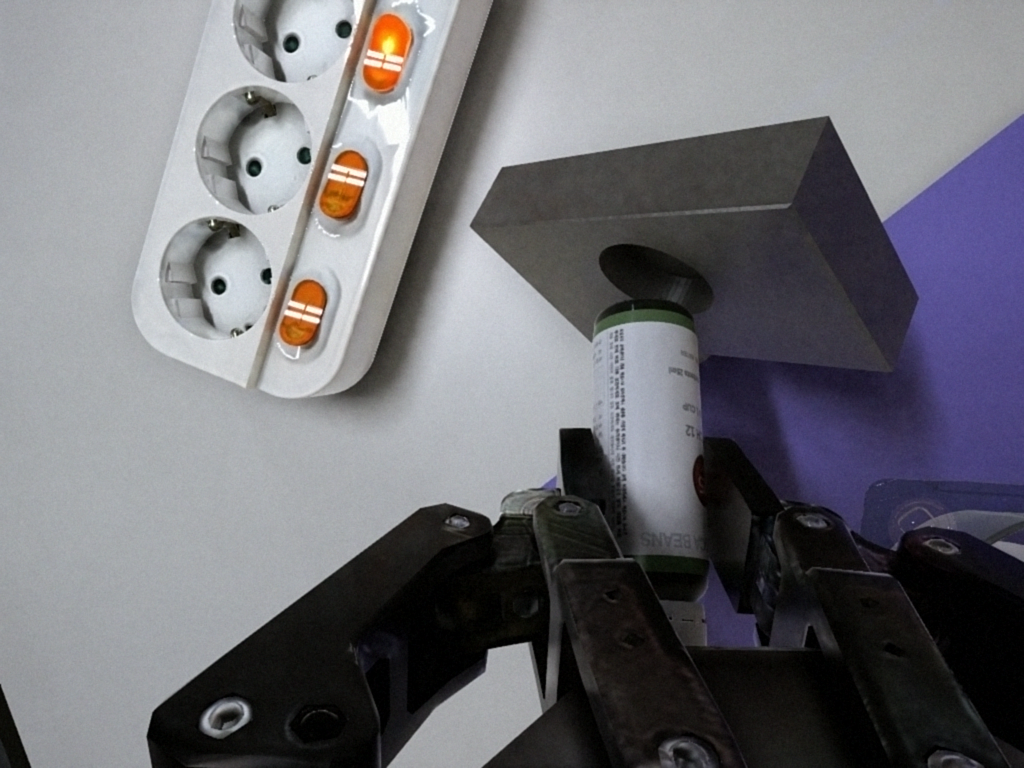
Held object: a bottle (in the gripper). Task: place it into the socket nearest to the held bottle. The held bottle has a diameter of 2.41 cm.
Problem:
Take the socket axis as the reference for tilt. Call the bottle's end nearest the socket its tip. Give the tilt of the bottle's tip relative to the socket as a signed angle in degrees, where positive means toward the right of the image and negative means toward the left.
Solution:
-24°

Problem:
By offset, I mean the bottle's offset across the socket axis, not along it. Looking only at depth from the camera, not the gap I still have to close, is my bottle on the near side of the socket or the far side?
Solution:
It's on the far side.

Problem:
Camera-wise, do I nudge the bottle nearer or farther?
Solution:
nearer

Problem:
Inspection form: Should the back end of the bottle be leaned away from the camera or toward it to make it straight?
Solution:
The back end should be leaned 4° away from the camera.

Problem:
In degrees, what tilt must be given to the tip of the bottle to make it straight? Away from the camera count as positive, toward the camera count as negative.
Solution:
-4°

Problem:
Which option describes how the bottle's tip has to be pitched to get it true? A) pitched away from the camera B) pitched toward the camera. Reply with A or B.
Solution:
B
